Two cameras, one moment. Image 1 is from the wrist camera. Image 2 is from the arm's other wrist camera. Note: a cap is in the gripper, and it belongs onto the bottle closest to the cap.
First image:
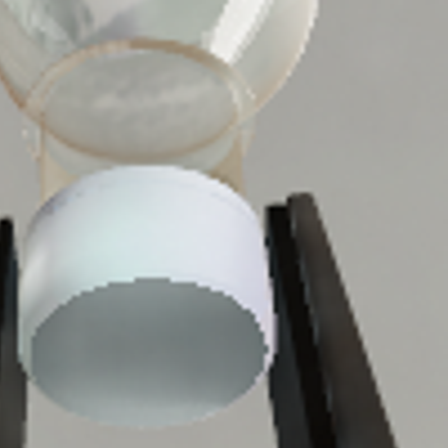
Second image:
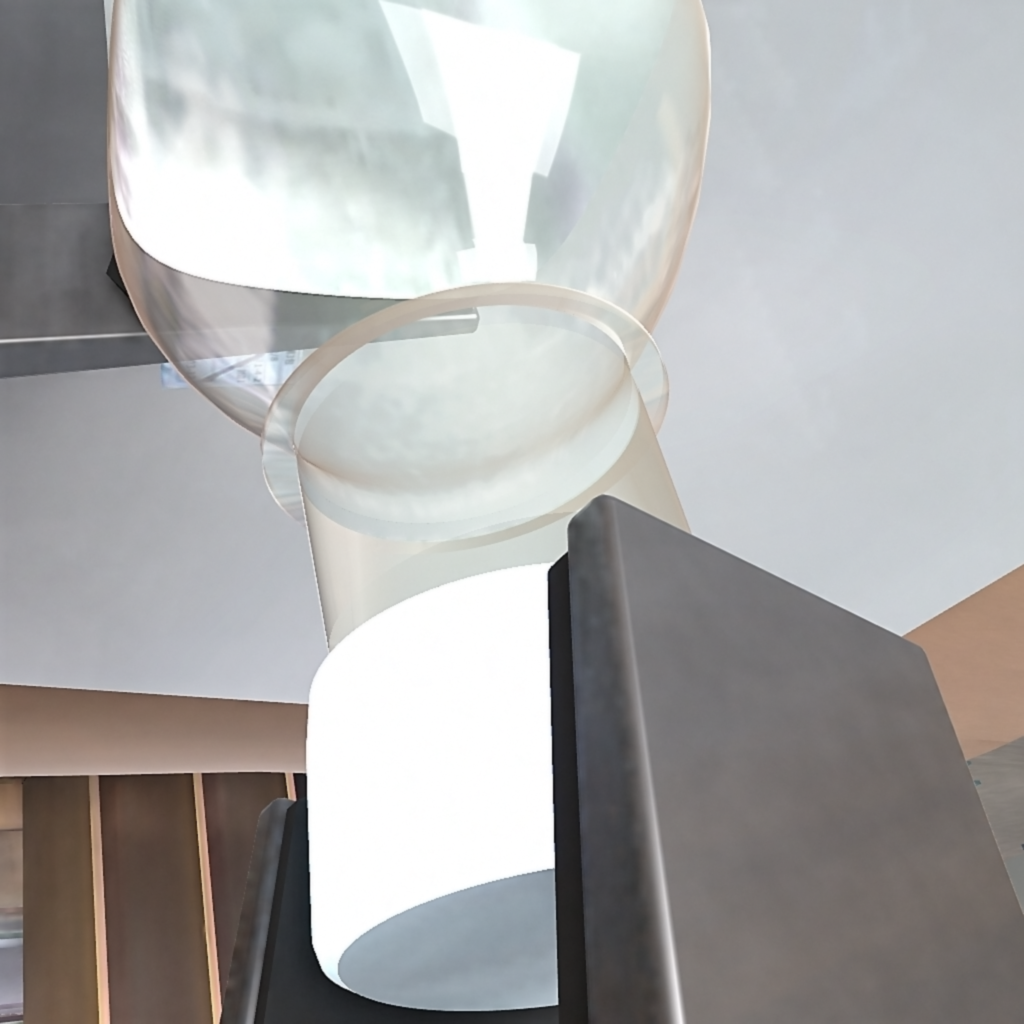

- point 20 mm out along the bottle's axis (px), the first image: (145, 327)
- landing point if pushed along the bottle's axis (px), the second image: (518, 620)
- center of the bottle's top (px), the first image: (142, 219)
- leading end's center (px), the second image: (537, 691)
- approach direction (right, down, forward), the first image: [-0.02, -0.80, 0.60]
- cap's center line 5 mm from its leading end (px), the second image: (546, 746)
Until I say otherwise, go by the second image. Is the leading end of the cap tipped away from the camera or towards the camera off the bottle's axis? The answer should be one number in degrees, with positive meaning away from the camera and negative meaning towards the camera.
6
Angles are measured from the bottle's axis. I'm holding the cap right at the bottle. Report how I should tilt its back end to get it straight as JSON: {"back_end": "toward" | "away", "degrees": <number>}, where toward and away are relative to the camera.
{"back_end": "away", "degrees": 6}
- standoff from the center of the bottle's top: 6.7 mm
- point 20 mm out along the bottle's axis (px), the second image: (580, 848)
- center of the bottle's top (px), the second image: (519, 620)
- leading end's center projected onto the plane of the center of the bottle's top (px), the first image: (142, 219)
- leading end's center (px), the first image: (143, 254)
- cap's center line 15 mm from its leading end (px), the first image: (146, 329)
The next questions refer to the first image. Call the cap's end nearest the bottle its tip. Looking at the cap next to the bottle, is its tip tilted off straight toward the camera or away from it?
Its tip is tilted off away from the camera.
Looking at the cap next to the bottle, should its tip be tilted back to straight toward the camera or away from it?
Its tip should be tilted back toward the camera.
